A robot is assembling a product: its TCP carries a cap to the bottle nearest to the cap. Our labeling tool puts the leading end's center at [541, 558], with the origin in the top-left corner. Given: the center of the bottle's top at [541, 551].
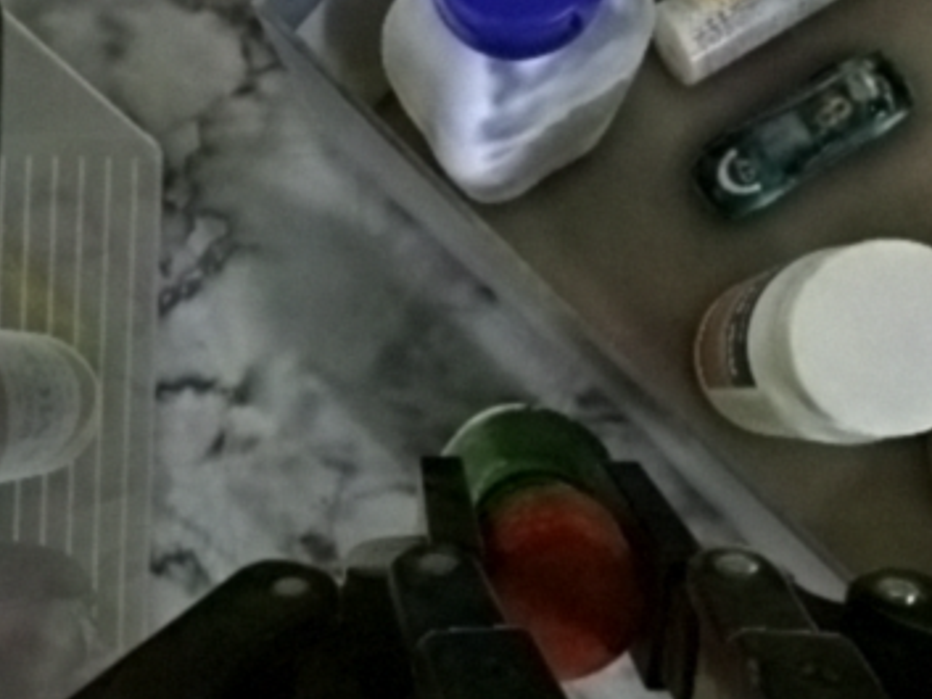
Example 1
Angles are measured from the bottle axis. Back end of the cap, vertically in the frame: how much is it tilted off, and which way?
20°, down
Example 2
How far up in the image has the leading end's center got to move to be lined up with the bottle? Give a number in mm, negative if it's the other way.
0.0
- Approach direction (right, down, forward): [0.10, 0.03, 0.99]
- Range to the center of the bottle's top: 16.7 cm
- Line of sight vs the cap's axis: 31°
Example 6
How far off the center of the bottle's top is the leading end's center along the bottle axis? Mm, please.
Hard to tell when looking along the axis: probably 0 to 13 mm. A look from the side would help.
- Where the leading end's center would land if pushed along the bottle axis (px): [539, 551]
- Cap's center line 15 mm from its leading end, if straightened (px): [547, 575]
